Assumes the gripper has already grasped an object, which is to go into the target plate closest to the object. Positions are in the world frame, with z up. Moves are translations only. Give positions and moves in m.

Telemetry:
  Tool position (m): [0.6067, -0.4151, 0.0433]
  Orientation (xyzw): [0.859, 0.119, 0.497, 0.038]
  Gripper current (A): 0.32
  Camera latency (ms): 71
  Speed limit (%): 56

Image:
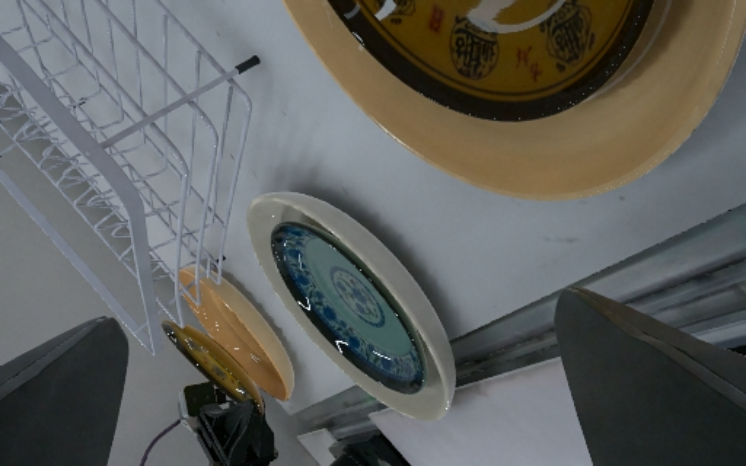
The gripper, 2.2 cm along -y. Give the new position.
[0.6067, -0.4371, 0.0433]
